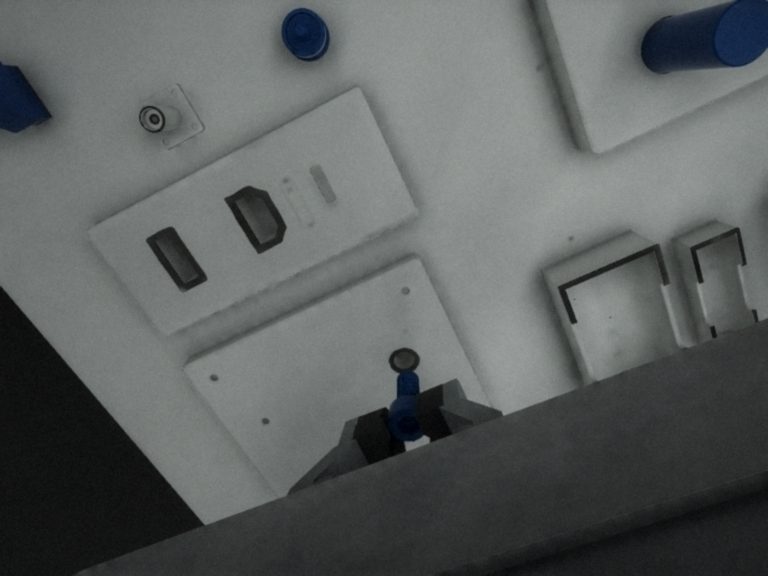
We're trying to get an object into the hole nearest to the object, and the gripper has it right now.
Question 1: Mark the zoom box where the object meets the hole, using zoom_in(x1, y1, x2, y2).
zoom_in(330, 310, 470, 450)
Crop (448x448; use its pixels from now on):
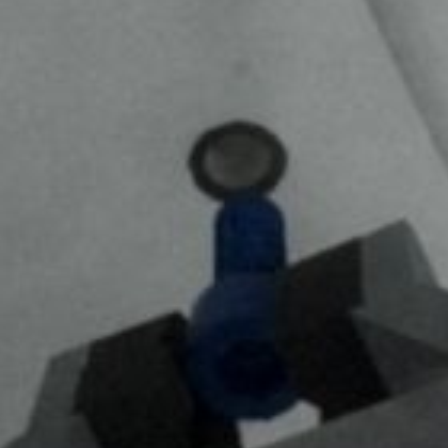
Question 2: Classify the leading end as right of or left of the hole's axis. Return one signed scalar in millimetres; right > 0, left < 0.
1
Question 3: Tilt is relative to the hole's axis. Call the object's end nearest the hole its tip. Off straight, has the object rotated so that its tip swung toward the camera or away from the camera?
Away from the camera
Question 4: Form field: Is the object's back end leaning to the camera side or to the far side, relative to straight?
The back end leans 2.4° to the camera side.
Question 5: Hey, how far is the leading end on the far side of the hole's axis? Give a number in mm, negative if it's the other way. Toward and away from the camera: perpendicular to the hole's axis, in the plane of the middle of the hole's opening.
-5
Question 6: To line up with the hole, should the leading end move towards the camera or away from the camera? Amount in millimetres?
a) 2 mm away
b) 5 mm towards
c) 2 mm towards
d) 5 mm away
d
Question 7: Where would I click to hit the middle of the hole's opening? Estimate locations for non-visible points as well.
[237, 163]
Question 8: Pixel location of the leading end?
[249, 222]
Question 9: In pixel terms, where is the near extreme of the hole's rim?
[234, 134]
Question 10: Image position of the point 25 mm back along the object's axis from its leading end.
[249, 348]
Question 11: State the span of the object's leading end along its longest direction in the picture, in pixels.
70 px
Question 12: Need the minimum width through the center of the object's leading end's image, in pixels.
61 px
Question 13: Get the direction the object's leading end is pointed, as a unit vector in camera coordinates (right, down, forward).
[0.05, -0.34, 0.94]
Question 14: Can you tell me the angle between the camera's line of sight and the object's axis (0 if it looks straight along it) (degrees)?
30.6 deg
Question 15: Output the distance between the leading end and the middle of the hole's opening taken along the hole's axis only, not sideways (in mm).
22 mm
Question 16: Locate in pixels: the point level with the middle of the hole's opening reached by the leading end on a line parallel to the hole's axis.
[238, 131]
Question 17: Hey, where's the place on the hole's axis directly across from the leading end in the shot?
[248, 257]
